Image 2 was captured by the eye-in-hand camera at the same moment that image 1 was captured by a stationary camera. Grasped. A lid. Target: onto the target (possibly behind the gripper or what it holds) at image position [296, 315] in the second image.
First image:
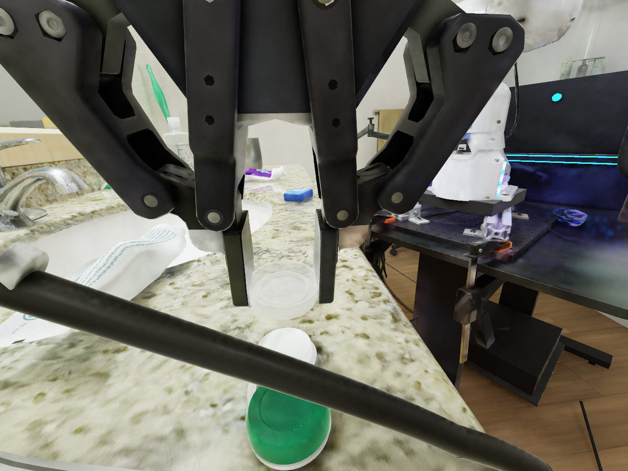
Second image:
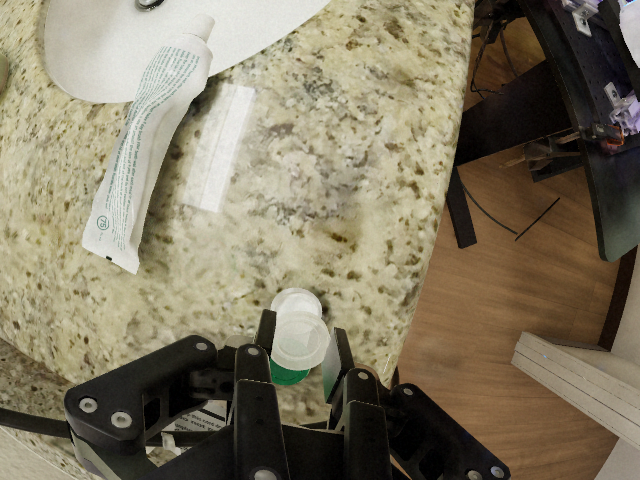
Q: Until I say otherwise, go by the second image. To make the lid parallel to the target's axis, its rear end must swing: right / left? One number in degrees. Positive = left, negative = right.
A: 1.4

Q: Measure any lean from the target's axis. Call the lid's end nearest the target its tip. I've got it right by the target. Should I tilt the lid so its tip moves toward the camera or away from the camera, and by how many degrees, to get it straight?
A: Tip away from the camera, 10.4°

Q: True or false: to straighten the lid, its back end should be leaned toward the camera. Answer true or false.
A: true

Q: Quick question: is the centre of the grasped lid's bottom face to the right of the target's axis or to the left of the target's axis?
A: Right

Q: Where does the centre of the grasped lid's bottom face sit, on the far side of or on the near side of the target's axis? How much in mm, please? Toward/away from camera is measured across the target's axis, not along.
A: 3 mm to the far side

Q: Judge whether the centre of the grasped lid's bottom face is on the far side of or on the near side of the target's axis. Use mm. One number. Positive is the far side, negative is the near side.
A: 3
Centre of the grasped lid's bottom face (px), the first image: [283, 293]
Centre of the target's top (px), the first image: [284, 344]
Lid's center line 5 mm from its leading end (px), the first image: [283, 284]
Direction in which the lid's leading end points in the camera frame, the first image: [-0.04, 0.86, 0.50]
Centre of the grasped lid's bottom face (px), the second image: [298, 337]
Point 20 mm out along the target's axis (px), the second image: [295, 325]
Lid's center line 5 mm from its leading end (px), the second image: [298, 342]
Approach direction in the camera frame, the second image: [-0.06, -0.05, 1.00]
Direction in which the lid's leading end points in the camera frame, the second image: [-0.07, -0.23, 0.97]
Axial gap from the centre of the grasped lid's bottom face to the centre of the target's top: 31 mm
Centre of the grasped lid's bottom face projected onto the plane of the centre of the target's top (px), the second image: [299, 319]
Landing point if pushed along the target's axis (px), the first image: [289, 346]

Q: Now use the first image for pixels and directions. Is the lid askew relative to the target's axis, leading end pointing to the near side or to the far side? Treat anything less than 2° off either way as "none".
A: Far side
